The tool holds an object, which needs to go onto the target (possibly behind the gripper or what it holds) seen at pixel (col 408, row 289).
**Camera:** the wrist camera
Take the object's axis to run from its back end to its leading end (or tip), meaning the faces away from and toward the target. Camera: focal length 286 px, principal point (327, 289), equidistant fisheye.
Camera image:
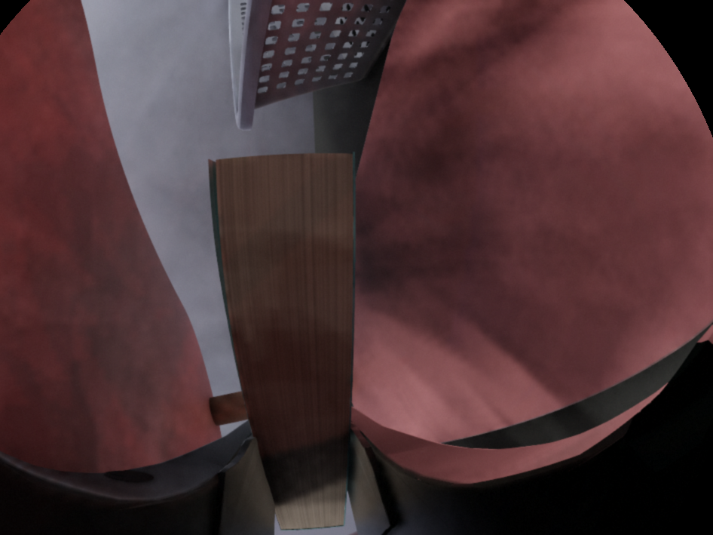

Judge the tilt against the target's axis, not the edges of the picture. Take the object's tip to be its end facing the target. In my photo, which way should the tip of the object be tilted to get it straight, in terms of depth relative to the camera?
Away from the camera

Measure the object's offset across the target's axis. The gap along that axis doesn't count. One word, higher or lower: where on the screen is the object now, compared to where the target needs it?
higher

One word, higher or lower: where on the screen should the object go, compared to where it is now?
lower

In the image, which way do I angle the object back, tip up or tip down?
Tip up

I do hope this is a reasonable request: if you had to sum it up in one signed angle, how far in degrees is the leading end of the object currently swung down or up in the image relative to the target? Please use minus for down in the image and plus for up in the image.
-9°

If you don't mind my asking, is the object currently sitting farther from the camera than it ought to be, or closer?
farther

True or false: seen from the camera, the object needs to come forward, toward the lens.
True

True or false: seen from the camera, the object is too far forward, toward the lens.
False
